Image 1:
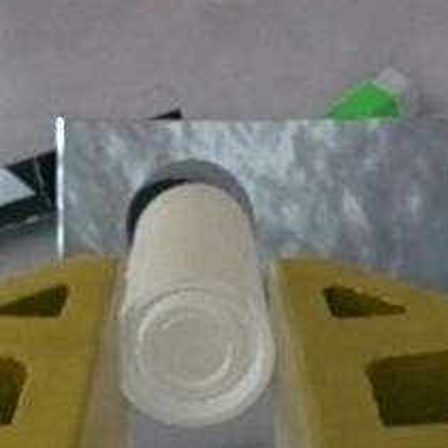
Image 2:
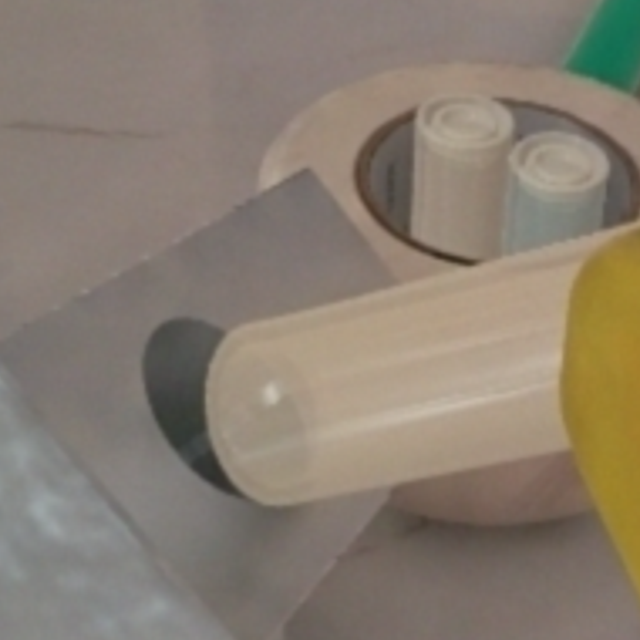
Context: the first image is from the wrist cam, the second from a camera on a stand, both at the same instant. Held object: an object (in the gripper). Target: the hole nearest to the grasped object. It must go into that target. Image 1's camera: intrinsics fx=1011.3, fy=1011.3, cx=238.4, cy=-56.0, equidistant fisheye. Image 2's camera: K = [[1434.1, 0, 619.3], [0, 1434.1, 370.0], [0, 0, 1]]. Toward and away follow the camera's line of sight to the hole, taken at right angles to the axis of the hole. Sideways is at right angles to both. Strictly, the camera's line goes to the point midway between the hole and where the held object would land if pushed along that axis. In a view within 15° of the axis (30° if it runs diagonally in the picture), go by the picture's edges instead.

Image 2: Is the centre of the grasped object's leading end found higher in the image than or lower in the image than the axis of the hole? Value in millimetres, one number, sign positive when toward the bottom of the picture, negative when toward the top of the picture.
+2.4
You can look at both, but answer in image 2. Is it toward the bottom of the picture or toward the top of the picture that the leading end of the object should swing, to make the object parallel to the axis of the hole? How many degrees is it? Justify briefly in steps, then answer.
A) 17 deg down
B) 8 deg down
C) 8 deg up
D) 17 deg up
Leading end at (269,415)
20 mm back along its center line: (475,367)
If it were straight, that would be at (449,286)
The difference has a component of 80.1 px toward the bottom of the picture
At about 13.26 px/mm, that's 80.1 / 13.26 = 6.0 mm
Its tail end leans asin(6.0 / 20) = 17° that way, so its leading end points toward the top of the picture
Answer: A
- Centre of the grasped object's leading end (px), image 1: (194,240)
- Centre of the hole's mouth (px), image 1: (191,223)
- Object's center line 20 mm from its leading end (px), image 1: (193,286)
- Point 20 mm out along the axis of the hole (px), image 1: (213,212)
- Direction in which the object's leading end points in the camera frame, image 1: [-0.04, 0.03, 1.00]
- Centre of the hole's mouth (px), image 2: (228,409)
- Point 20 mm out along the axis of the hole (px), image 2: (404,280)
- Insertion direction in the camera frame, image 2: [-0.78, 0.50, 0.38]
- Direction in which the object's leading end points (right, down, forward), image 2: [-0.88, 0.20, 0.43]
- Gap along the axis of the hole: 2.8 mm
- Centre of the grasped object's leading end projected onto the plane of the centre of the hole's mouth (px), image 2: (246,432)
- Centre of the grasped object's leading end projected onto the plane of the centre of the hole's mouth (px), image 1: (191,241)
